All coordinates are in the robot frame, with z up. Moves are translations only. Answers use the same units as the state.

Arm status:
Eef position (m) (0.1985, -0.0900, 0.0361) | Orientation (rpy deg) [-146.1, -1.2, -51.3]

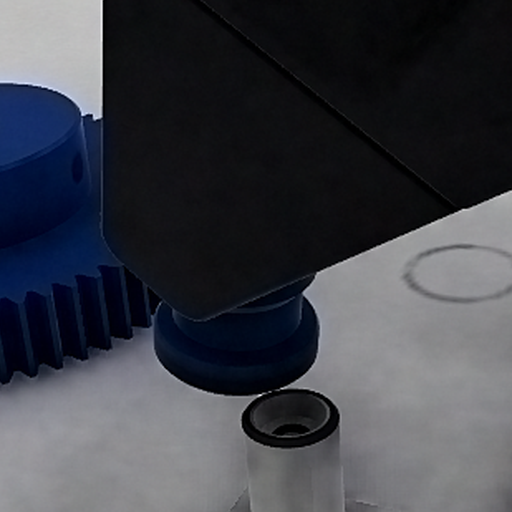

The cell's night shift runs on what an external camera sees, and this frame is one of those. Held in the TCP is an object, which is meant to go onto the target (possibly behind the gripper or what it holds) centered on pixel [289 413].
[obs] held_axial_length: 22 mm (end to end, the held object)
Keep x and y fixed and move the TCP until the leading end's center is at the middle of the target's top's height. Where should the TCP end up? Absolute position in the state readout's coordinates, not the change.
(0.1985, -0.0900, 0.0334)
